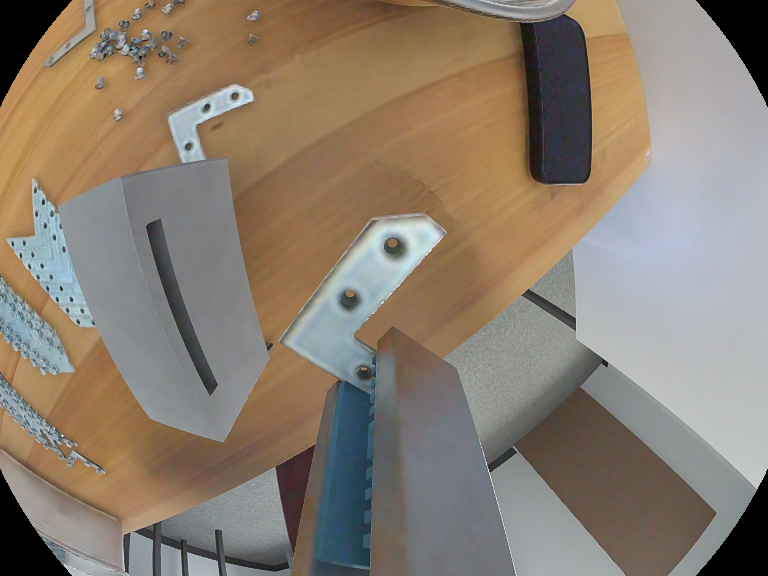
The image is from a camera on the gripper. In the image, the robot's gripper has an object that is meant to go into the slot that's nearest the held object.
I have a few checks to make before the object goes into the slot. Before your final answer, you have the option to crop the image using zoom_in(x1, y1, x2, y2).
zoom_in(40, 120, 480, 560)
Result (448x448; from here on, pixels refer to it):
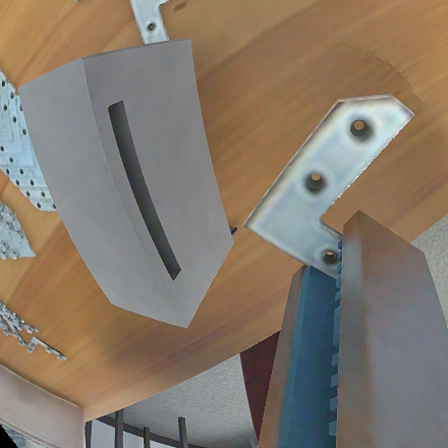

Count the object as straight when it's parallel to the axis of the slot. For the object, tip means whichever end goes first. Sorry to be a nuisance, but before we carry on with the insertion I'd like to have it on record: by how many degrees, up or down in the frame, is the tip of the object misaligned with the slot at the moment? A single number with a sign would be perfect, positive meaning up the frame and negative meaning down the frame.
-5°

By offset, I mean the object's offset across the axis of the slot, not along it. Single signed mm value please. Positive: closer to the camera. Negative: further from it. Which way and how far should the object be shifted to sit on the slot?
7

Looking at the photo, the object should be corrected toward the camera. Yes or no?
Yes
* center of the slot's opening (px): (144, 202)
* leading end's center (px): (243, 224)
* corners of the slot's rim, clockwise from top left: (107, 106), (123, 99), (181, 269), (173, 282)
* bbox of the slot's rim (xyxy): [107, 99, 181, 282]
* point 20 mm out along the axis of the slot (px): (205, 206)
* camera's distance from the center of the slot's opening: 8.4 cm
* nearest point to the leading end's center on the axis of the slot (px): (230, 207)
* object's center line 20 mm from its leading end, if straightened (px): (323, 227)
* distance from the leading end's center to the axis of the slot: 8 mm
